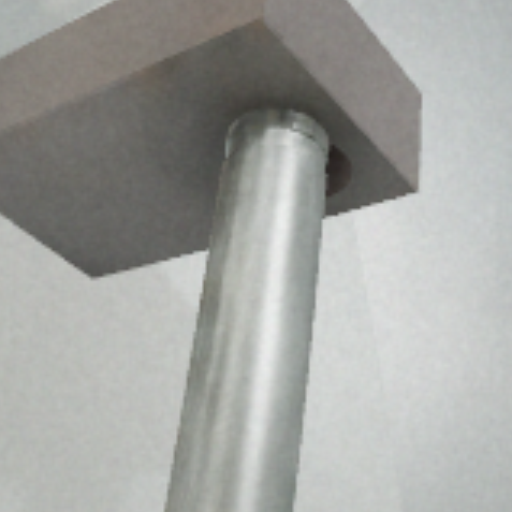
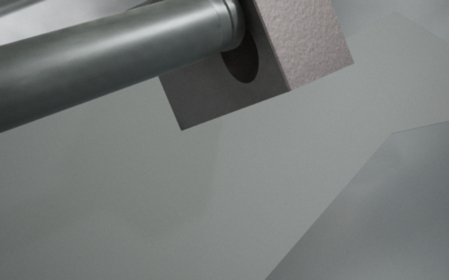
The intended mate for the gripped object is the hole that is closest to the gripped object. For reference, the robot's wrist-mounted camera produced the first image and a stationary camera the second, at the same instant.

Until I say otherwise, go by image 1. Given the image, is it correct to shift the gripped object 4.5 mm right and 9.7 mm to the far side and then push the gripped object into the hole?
Yes. It's already straight, so go ahead.
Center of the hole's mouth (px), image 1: [297, 168]
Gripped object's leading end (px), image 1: [278, 137]
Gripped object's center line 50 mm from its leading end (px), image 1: [247, 382]
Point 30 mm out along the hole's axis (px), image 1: [280, 302]
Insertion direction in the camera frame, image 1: [0.17, -0.78, 0.61]
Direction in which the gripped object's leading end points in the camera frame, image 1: [0.15, -0.78, 0.61]
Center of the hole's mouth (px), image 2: [237, 50]
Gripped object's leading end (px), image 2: [227, 17]
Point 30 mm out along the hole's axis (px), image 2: [153, 80]
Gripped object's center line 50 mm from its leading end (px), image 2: [71, 66]
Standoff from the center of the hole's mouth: 0.3 mm
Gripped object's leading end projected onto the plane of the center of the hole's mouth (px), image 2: [228, 17]
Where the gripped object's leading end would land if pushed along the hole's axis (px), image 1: [278, 135]
